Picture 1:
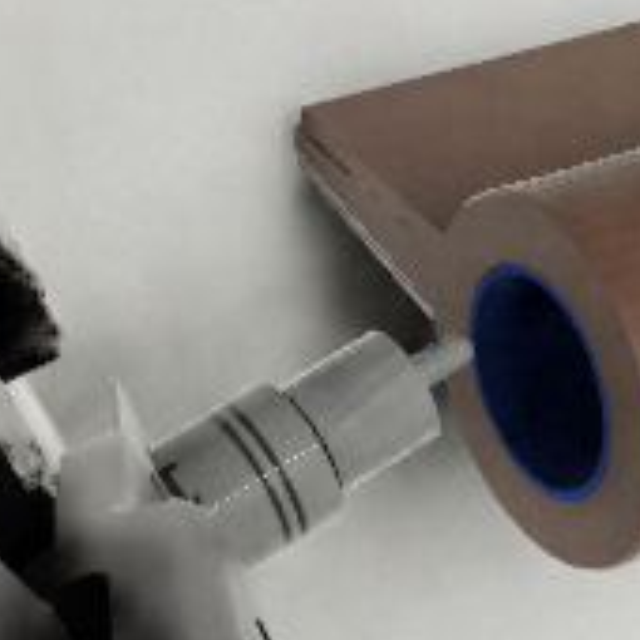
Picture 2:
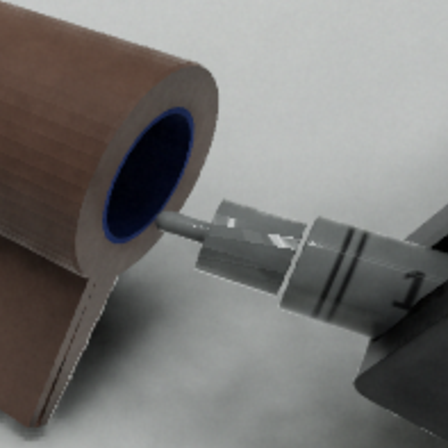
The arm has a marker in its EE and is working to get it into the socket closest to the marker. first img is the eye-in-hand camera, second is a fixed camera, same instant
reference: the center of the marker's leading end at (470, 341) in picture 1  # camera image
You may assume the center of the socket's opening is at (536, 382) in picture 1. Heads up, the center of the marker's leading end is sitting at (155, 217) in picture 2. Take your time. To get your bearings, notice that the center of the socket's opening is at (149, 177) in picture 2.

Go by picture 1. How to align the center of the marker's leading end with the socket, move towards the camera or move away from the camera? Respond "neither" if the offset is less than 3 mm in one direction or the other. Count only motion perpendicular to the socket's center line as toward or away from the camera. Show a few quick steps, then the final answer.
Picture 1: leading end at (470, 341), socket at (536, 382)
Picture 2: leading end at (155, 217), socket at (149, 177)
Let g be the gap along the axis, d the offset away from picture 1's camera, and s the offset downward in picture 1
s ≈ -4.6 mm
In picture 1 it looks 3.9 mm out along the axis: 0.87 g + 0.49 d + 0.01 s = 3.9
In picture 2 it looks 4.4 mm across the axis (down is positive): 0.55 d - 0.83 s = 4.4
Solving: g = 3.9 mm, d = 1.1 mm
Answer: neither
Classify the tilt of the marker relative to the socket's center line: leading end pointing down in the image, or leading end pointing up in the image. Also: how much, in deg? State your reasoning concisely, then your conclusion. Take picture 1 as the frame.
Leading end at (470, 341)
20 mm back along its center line: (264, 470)
If it were straight, that would be at (250, 410)
The difference has a component of 60.4 px down in the image
At about 13.09 px/mm, that's 60.4 / 13.09 = 4.6 mm
Its back end leans asin(4.6 / 20) = 13° that way, so its leading end points up in the image
Answer: up, 13°
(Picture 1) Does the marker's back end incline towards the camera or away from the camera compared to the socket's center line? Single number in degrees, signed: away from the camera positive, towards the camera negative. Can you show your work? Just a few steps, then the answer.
If it were straight, the marker would be seen about 62° from end-on
It's seen about 71° from end-on
Its back end leans 71 - 62 = 9° away from the camera, so its leading end points towards the camera
Answer: 9
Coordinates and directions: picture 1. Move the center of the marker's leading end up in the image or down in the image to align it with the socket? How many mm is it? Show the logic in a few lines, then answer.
Leading end at (470, 341), socket at (536, 382)
Gap along the axis ≈ 3.9 mm
Pushed straight in, it lands at (511, 329)
Its miss has a component of 58.1 px up in the image
Scale that way ≈ 12.52 px/mm
Offset = 58.1 / 12.52 = 4.6 mm
Answer: down, 4.6 mm
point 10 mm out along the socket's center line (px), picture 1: (430, 416)
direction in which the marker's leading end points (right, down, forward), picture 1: [0.83, -0.47, 0.30]
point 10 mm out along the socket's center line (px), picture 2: (222, 207)
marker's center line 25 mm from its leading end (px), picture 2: (376, 287)
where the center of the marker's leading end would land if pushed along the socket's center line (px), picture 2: (128, 205)
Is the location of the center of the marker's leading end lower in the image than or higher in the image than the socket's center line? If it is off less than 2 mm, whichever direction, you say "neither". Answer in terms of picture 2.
lower
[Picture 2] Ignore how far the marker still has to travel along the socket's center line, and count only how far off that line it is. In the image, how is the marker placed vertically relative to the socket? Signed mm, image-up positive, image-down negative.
-4.5 mm
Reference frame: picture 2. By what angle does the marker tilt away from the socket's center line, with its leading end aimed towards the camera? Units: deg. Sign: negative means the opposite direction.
14
